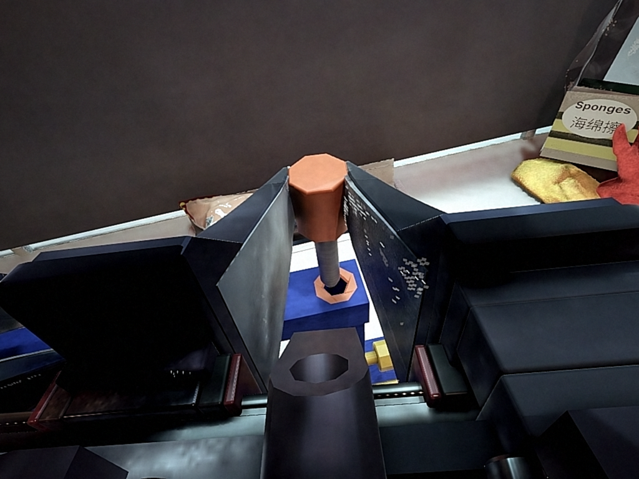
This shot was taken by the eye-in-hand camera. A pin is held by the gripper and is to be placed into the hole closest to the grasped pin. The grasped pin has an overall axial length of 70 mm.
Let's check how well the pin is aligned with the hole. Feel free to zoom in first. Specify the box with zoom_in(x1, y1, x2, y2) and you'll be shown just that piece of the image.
zoom_in(280, 230, 380, 330)
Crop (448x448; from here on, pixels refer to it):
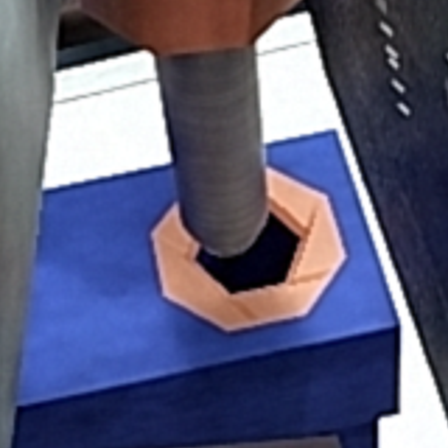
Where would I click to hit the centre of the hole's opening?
(246, 244)
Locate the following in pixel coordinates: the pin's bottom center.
(226, 232)
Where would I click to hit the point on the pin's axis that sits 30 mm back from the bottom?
(207, 69)
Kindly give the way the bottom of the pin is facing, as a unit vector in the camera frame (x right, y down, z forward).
[0.09, 0.63, 0.77]
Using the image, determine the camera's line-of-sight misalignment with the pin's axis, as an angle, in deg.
32°
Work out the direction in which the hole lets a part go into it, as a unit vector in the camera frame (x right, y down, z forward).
[0.11, 0.67, 0.73]
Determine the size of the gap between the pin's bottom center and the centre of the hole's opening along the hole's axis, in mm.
9.5 mm
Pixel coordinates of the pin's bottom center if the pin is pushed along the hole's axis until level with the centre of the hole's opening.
(233, 278)
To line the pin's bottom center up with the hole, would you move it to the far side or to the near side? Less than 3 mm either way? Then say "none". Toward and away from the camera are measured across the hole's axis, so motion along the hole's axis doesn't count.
Far side
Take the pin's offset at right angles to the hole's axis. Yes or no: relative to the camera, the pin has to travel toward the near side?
No
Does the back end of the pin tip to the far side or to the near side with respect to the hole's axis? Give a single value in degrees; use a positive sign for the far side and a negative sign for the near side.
-3
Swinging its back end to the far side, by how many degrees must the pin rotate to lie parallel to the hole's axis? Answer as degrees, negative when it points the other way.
+3
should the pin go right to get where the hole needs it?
yes
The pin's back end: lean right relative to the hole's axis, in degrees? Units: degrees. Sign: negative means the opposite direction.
+1
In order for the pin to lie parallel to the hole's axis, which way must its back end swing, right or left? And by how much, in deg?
Left, 1°
